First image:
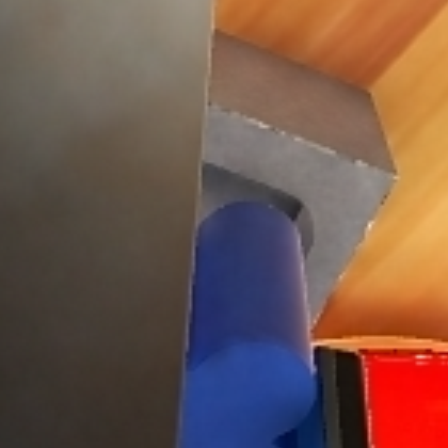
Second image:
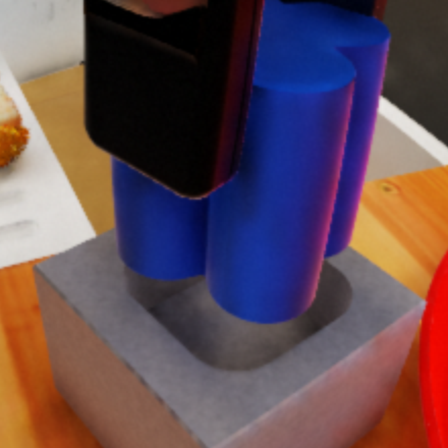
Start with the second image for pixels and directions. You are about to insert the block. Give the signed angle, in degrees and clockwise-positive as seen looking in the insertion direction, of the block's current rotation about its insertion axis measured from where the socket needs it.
-21°
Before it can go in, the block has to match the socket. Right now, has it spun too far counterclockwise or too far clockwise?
counterclockwise
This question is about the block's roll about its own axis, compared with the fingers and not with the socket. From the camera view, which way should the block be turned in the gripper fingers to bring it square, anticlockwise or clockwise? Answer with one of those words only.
clockwise
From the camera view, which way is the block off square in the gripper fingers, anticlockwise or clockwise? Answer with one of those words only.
anticlockwise
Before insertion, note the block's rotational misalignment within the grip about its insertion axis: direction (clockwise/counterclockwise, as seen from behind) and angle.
Counterclockwise, 8°
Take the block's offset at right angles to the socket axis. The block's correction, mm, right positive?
0.7 mm
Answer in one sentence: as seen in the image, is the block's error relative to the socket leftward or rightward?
Its error is leftward.
